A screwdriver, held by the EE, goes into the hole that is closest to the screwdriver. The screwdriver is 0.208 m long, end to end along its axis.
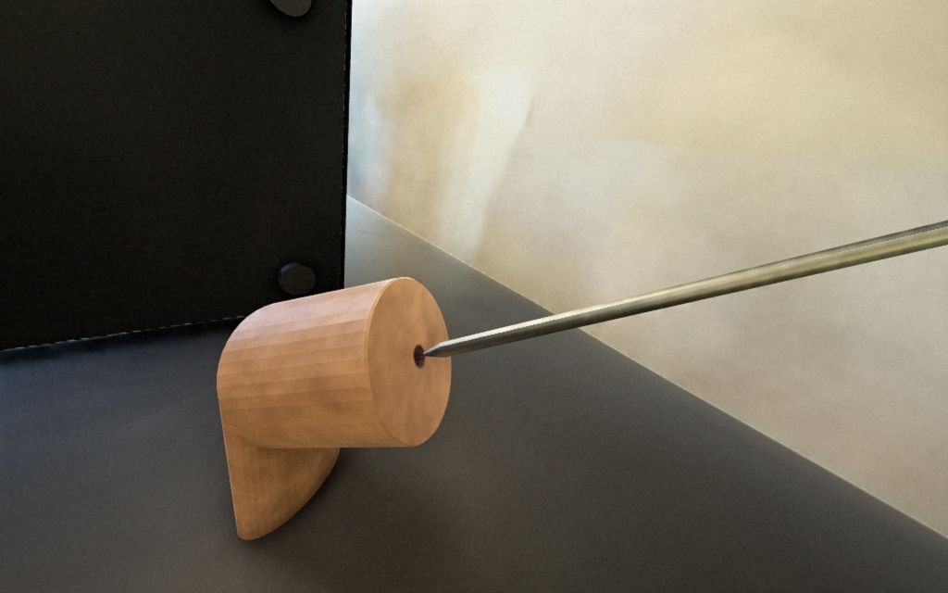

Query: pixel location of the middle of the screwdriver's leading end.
[424, 354]
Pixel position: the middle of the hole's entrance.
[419, 356]
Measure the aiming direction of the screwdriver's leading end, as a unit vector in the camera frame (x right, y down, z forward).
[-0.91, 0.26, 0.31]
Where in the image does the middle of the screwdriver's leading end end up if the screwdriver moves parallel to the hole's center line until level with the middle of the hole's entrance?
[422, 354]
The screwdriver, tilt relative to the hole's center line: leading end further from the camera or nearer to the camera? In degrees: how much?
further, 2 deg
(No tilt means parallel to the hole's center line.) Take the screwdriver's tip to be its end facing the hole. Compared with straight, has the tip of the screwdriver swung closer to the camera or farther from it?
farther
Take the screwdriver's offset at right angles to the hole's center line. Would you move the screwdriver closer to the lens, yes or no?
Yes
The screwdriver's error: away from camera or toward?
Away from the camera.
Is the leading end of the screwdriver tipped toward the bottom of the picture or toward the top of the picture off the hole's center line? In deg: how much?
down, 6 deg
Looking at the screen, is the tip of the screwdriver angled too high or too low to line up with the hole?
Too low
